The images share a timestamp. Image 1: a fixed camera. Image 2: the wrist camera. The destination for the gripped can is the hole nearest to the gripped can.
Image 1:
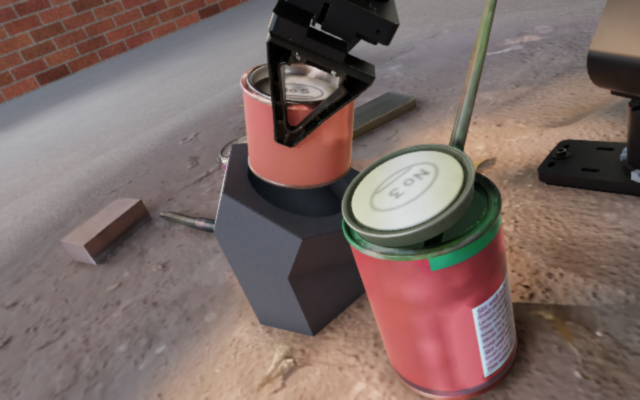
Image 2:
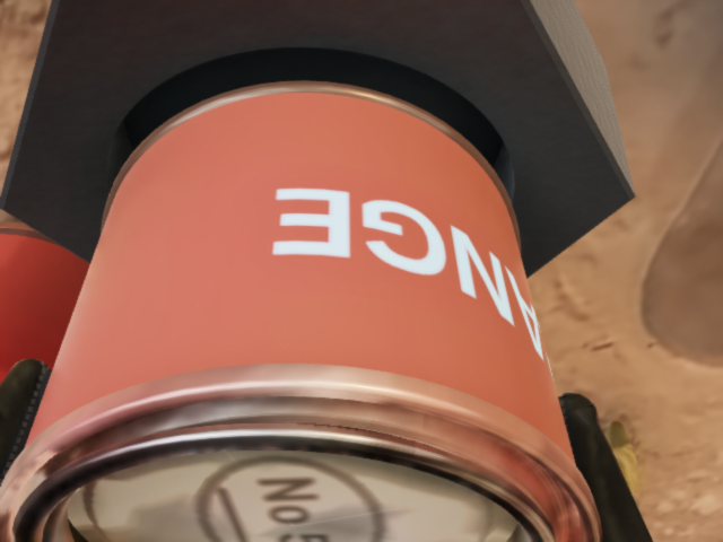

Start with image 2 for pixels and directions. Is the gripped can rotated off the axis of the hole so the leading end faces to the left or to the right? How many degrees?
Right, 1°

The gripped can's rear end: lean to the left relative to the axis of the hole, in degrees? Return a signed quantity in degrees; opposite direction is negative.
1
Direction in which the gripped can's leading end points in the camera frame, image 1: [-0.03, 0.80, 0.60]
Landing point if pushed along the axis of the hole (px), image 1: [293, 179]
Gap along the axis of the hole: 19.7 mm
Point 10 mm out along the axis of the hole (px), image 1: [303, 171]
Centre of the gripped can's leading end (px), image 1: [300, 159]
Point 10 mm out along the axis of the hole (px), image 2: [311, 242]

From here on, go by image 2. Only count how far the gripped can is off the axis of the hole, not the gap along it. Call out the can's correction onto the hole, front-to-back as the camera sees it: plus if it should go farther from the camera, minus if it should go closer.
+5.6 mm

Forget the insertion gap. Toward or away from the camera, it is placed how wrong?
Too much toward the camera
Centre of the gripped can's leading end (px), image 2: [312, 267]
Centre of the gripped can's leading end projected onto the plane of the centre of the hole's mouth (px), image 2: [316, 187]
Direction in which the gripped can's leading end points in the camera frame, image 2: [0.00, -0.66, 0.75]
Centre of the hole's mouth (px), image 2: [313, 204]

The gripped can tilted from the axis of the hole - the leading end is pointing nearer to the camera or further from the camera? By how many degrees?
Further, 15°

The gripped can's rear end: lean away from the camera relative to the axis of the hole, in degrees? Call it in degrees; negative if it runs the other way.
-15
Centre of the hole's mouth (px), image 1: [300, 181]
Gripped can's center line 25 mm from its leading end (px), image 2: [306, 363]
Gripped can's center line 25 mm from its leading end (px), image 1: [300, 131]
